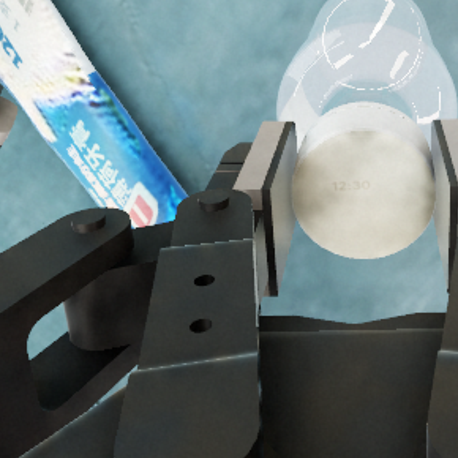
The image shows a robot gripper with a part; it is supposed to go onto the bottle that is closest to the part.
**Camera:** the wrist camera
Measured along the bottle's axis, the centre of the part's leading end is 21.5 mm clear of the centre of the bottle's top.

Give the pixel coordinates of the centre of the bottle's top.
(366, 138)

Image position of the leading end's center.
(365, 164)

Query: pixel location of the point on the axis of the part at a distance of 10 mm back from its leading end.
(364, 182)

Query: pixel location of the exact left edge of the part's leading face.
(297, 160)

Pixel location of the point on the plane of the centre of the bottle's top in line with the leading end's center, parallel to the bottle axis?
(366, 137)

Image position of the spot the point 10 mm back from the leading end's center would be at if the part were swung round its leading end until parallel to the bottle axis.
(364, 178)

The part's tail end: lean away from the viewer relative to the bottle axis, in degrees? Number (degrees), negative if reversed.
5

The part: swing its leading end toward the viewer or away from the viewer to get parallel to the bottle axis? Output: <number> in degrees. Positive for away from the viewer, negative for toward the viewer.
5

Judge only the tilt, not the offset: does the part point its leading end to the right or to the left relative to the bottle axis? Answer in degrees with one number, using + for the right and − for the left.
-1

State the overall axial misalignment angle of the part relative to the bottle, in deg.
6
